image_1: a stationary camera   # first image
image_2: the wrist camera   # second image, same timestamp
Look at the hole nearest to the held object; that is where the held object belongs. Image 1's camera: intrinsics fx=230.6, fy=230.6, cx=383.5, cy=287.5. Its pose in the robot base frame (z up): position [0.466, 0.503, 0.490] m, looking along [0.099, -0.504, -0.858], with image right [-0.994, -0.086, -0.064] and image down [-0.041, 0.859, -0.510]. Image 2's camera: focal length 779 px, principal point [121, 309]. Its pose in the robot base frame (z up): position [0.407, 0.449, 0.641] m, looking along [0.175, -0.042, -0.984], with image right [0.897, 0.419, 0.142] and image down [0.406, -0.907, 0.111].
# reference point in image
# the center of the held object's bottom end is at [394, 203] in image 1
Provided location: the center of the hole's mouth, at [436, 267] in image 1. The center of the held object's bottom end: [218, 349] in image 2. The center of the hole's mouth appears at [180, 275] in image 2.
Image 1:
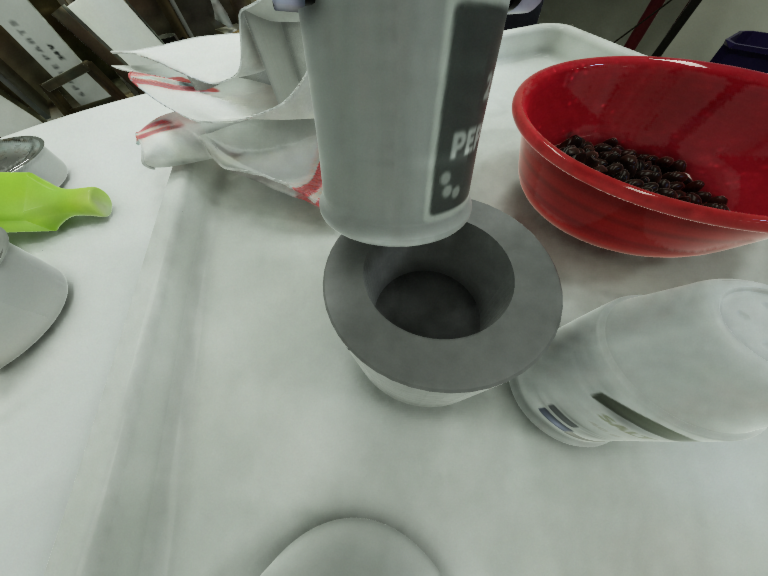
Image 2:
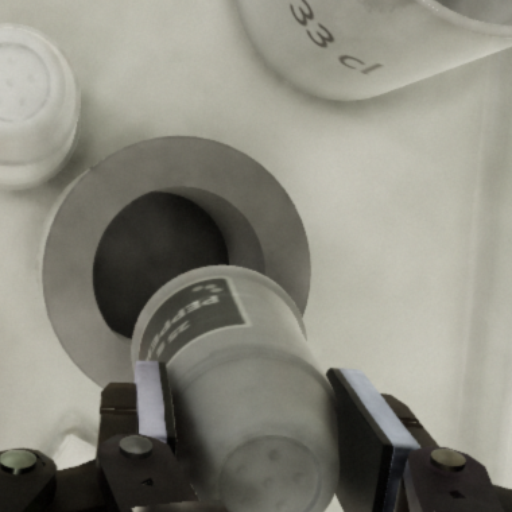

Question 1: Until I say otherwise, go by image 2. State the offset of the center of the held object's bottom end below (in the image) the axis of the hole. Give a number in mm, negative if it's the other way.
18.8
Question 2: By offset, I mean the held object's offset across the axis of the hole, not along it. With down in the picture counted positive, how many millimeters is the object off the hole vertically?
18.8 mm
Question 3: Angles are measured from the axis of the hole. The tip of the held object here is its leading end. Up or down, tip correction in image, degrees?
Down 10°
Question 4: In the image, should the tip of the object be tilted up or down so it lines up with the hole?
down
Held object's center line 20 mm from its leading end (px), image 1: [397, 129]
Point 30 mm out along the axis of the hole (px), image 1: [453, 190]
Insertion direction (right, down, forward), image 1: [0.06, 0.51, 0.86]
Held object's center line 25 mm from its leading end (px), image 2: [231, 384]
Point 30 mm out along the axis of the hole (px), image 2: [206, 283]
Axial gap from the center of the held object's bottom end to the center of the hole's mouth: 14.8 mm
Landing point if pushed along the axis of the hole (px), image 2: [204, 340]
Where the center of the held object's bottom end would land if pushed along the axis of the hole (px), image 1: [395, 236]
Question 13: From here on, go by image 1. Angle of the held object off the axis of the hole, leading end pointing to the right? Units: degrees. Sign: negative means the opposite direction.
-2
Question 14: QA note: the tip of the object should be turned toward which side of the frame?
Right
